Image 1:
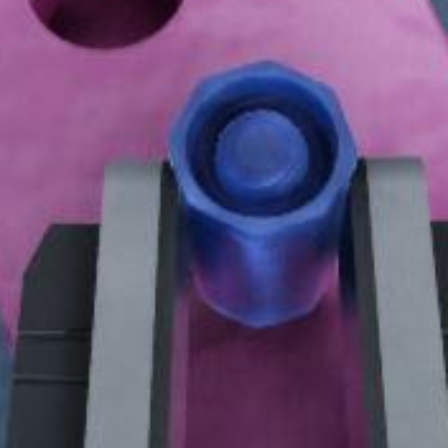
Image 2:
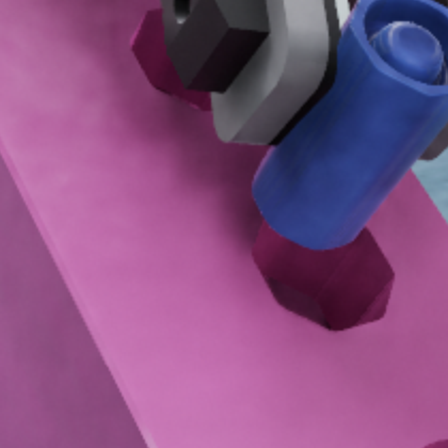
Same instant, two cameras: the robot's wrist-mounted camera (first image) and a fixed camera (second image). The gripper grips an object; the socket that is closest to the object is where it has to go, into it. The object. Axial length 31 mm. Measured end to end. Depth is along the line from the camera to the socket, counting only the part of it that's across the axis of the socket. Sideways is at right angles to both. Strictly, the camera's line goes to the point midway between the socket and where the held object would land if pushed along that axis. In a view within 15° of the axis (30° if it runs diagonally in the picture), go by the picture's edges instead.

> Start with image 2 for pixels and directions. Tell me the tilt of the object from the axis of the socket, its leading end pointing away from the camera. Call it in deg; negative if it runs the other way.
0
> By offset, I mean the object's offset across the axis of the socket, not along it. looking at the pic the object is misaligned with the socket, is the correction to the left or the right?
to the right
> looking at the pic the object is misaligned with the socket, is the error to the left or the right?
to the left
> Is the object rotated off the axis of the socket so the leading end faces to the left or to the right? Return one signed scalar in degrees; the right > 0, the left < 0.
-1
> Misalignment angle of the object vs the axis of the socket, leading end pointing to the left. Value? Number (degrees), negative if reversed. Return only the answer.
1
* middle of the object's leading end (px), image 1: x=262, y=256
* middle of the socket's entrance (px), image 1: x=205, y=258
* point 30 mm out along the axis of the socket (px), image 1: x=198, y=161
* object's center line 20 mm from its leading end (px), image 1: x=262, y=189
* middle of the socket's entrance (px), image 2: x=324, y=264
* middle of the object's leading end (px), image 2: x=306, y=201
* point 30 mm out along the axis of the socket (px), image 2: x=424, y=123
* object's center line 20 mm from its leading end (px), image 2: x=374, y=102
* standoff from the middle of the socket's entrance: 10 mm
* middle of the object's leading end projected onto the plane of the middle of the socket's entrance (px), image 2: x=278, y=244
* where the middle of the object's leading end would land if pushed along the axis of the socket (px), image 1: x=260, y=282
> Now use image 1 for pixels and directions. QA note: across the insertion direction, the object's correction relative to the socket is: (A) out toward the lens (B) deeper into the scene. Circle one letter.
B
